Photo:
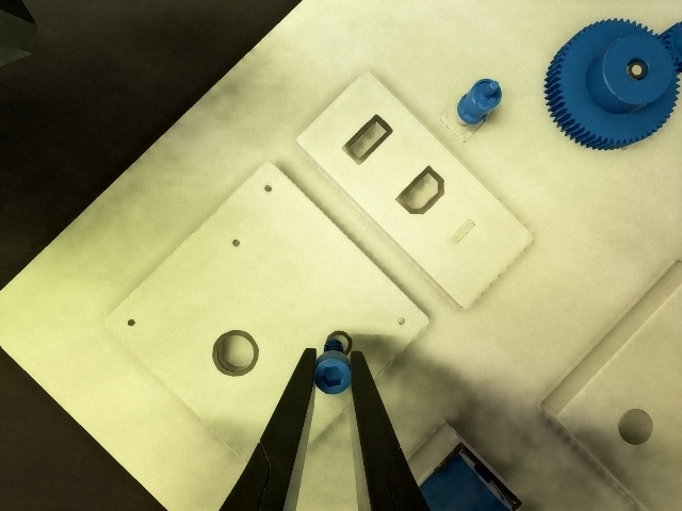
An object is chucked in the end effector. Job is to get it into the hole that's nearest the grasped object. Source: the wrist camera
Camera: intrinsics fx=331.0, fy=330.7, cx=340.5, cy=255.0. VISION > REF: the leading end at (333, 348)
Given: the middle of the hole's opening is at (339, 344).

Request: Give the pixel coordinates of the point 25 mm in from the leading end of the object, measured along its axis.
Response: (332, 372)

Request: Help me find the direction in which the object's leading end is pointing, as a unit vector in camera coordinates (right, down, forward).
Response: [-0.01, -0.07, 1.00]

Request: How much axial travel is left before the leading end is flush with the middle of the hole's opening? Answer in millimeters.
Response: Can't tell exactly from nearly end-on: roughly 8 to 26 mm. A look from the side would settle it.

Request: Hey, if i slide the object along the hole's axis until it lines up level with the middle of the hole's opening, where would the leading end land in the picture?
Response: (333, 338)

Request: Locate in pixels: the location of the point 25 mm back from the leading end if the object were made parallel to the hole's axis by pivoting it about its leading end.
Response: (334, 366)

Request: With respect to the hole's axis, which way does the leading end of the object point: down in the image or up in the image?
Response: up

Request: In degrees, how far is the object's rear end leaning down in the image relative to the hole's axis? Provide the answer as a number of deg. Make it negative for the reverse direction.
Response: 4.7

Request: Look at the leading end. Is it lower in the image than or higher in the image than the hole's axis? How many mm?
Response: higher, 3 mm

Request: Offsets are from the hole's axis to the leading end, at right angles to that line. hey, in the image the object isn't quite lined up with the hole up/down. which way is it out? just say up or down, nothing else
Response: up

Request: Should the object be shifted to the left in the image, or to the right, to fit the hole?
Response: It should be shifted to the right.
